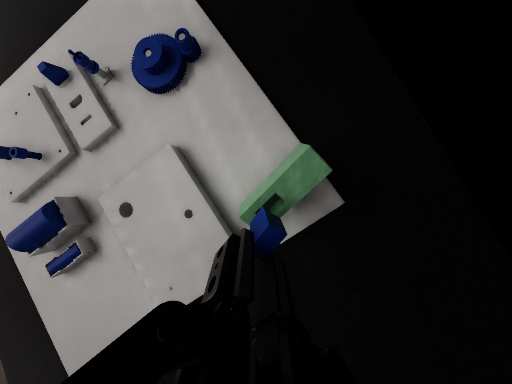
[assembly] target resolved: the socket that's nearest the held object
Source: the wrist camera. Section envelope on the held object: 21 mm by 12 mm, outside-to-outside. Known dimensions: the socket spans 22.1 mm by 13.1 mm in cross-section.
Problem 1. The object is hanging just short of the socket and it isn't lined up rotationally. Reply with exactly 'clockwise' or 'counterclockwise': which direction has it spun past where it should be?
counterclockwise
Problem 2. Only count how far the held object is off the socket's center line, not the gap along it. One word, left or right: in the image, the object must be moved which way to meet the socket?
right
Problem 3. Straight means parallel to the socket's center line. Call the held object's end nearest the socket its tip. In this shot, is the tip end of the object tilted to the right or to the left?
It's tilted to the left.
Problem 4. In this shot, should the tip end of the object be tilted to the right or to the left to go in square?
It should be tilted to the right.
